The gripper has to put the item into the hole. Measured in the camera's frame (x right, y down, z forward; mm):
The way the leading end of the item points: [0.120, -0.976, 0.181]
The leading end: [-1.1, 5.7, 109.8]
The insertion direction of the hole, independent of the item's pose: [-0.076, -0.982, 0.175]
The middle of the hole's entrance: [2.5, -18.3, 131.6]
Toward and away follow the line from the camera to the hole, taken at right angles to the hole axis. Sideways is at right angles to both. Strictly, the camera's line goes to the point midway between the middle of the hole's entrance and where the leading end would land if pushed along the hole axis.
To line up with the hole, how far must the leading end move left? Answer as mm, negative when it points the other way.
-5.3
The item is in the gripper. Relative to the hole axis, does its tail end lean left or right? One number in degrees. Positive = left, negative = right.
11.2
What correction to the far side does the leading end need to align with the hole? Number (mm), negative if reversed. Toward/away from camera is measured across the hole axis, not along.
17.4
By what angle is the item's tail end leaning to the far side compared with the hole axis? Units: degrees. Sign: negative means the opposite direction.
-0.7
